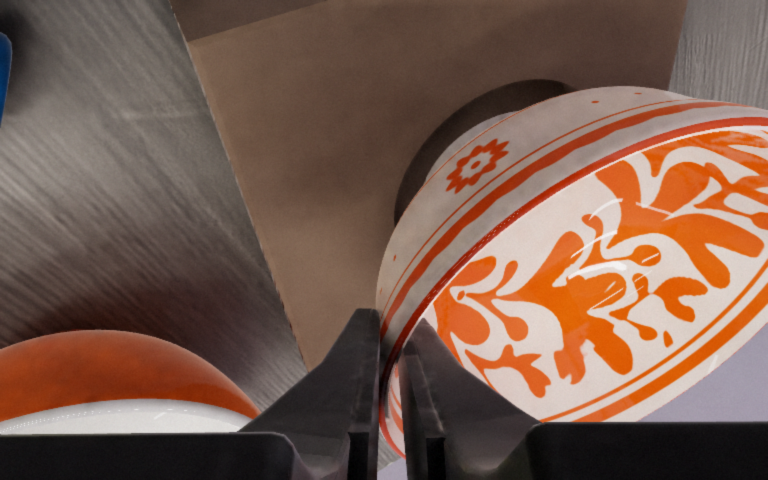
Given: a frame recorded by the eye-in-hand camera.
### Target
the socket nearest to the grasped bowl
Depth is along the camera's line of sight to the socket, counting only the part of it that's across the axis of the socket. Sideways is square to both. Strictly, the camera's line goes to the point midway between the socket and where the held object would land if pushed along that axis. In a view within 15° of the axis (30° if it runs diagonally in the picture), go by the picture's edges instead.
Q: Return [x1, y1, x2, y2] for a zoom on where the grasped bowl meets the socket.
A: [250, 0, 690, 440]
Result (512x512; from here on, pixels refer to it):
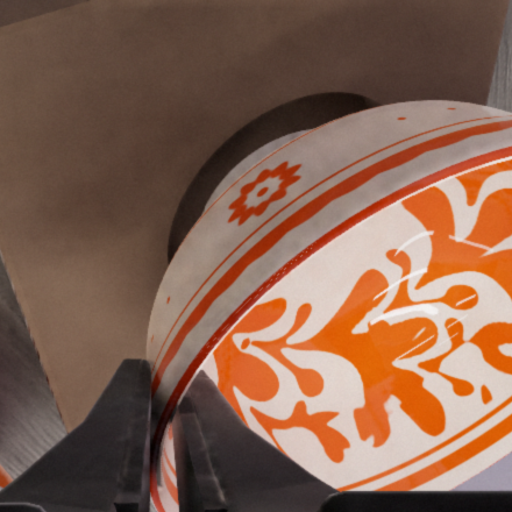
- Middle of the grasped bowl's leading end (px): [287, 214]
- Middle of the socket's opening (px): [292, 219]
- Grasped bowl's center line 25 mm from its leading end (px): [337, 278]
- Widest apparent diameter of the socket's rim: 278 px
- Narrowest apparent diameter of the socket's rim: 180 px
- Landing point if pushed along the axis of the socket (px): [280, 206]
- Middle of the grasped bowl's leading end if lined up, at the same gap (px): [299, 226]
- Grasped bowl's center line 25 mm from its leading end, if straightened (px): [343, 274]
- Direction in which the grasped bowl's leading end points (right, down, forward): [-0.33, -0.65, 0.68]
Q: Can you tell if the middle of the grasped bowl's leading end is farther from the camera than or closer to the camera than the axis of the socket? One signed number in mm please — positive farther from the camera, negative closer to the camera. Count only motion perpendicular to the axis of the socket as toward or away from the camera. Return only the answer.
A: -7
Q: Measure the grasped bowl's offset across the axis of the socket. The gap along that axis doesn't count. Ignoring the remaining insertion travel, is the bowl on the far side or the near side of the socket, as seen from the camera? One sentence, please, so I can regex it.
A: It is on the near side.
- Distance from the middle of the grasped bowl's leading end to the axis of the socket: 7 mm
